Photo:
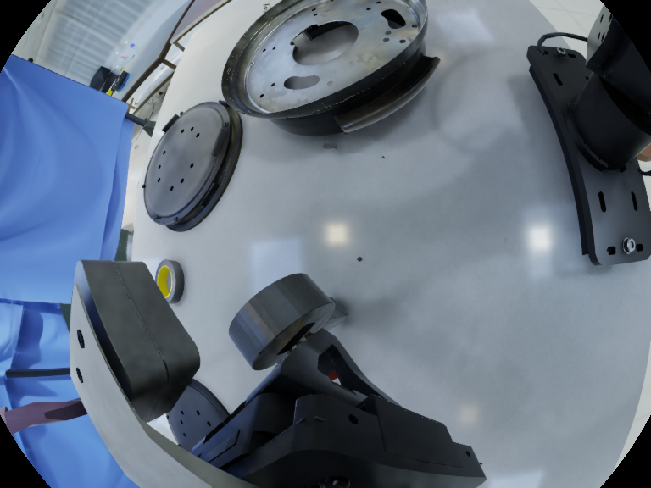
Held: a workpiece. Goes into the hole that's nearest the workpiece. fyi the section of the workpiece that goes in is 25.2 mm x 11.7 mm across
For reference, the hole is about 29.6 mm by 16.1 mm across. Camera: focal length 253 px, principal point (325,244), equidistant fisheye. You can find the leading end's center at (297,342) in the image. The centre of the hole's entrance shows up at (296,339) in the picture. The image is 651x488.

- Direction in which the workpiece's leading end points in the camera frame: [-0.71, -0.64, 0.30]
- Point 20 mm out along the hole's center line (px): (318,364)
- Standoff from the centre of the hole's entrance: 1.3 mm
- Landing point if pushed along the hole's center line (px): (296,341)
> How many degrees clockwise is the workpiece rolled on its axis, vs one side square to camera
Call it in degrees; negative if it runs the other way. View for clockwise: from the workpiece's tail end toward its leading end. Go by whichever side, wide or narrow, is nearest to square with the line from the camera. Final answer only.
-22
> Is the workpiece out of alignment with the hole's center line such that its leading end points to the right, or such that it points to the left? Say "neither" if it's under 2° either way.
Left
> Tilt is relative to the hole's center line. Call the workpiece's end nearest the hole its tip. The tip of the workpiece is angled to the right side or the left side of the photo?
It is angled to the left side.
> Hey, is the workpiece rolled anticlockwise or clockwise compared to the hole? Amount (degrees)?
Clockwise, 9°
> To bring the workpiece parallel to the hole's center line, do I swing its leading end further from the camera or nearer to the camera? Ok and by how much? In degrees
Further, 5°
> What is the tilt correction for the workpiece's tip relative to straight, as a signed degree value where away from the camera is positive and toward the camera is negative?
+5°
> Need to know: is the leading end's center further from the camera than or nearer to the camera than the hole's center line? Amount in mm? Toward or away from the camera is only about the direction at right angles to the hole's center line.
Unclear from this view: somewhere between 0.0 mm and 12.0 mm further. I'd look again from closer, or from another side.
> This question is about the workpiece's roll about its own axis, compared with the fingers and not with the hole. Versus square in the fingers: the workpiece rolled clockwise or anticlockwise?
Clockwise
